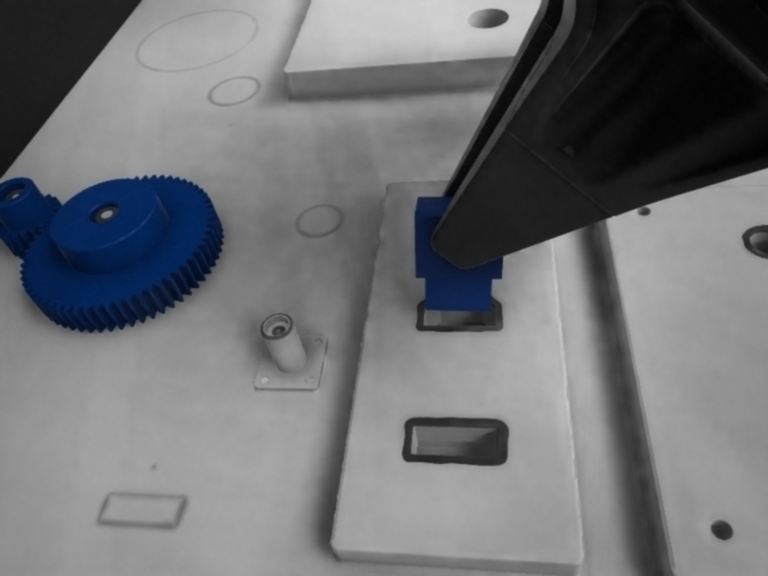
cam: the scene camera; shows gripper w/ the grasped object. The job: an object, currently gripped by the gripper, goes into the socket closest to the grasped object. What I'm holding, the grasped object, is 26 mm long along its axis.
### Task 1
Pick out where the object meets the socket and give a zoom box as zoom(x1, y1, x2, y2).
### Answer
zoom(370, 200, 520, 350)
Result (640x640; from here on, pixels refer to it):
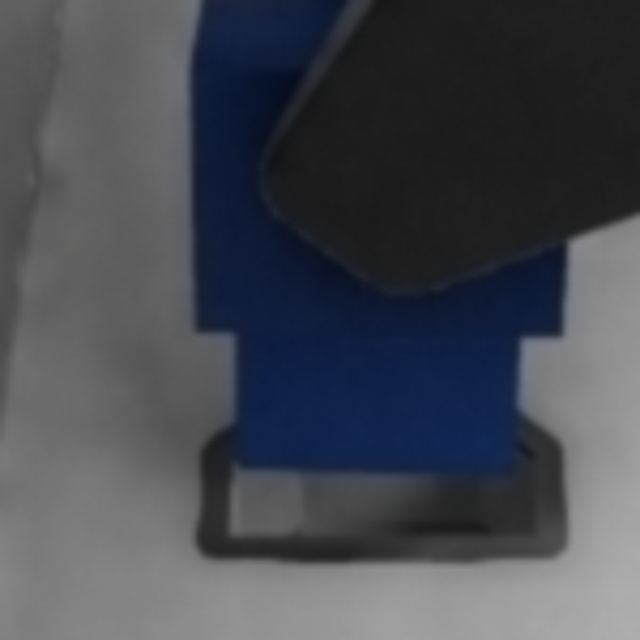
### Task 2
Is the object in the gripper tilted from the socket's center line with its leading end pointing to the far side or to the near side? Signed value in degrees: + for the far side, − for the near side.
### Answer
-19.2
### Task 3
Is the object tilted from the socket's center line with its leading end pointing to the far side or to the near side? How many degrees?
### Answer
19.2 degrees to the near side
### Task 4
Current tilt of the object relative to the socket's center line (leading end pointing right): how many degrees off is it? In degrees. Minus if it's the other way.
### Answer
-4.4
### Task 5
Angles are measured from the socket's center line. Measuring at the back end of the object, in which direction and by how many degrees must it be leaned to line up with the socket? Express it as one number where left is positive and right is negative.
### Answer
+4.4°
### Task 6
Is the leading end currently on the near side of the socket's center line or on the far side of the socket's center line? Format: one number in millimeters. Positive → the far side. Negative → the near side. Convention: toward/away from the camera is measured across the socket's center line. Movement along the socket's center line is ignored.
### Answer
0.0
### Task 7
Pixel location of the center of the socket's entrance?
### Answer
(382, 471)
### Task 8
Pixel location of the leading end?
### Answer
(375, 437)
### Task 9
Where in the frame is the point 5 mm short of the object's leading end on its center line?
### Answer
(376, 364)
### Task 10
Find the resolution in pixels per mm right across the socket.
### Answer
16.5
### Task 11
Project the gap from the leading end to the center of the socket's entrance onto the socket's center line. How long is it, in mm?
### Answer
3.2 mm
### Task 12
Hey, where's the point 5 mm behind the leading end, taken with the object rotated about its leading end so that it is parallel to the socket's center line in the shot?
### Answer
(371, 382)
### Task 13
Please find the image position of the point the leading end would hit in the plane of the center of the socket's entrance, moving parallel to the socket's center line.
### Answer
(378, 471)
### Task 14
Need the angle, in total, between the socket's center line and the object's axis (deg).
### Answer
19.7
